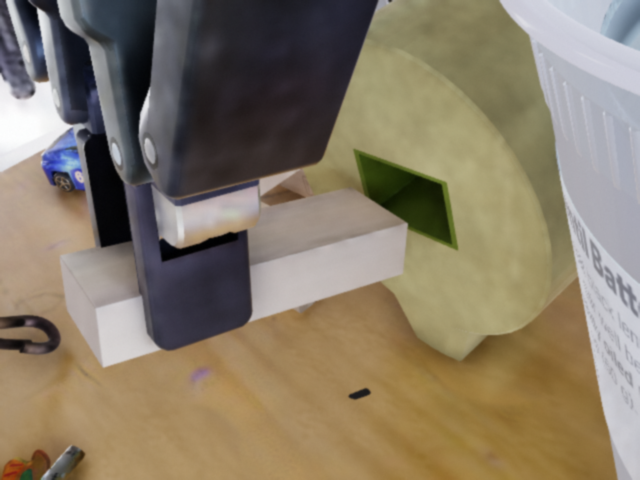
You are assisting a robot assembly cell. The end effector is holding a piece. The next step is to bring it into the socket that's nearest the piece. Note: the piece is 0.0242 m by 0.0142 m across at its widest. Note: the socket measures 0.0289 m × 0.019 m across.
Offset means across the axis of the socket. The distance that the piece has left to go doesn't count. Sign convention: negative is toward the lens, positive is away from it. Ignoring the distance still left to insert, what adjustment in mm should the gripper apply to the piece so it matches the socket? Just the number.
-1.8
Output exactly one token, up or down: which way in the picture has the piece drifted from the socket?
down
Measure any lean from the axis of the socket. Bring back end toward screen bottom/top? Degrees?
Toward screen bottom, 19°
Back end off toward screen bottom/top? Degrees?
Toward screen top, 19°
